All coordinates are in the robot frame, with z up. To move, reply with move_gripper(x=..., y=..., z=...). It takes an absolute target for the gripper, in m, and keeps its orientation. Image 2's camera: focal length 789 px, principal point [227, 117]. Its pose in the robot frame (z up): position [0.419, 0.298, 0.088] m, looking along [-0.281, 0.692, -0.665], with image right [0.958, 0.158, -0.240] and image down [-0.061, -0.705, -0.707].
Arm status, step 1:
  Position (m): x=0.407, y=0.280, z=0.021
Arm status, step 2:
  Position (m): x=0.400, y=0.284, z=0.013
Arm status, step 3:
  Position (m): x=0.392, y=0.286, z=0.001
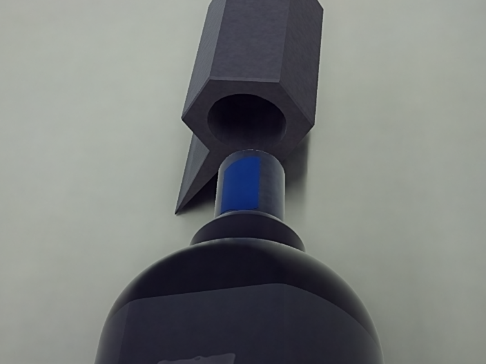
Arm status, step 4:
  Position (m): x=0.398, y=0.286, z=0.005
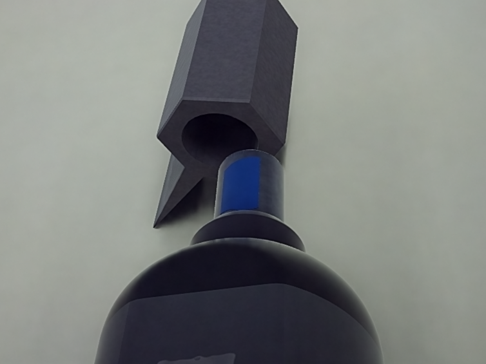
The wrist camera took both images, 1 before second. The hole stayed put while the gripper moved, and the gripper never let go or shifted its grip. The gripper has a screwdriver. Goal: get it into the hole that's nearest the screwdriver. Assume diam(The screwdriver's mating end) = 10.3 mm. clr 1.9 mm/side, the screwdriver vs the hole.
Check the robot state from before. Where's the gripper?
x=0.398, y=0.286, z=0.005

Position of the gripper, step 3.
x=0.392, y=0.286, z=0.001

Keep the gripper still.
move_gripper(x=0.398, y=0.286, z=0.005)
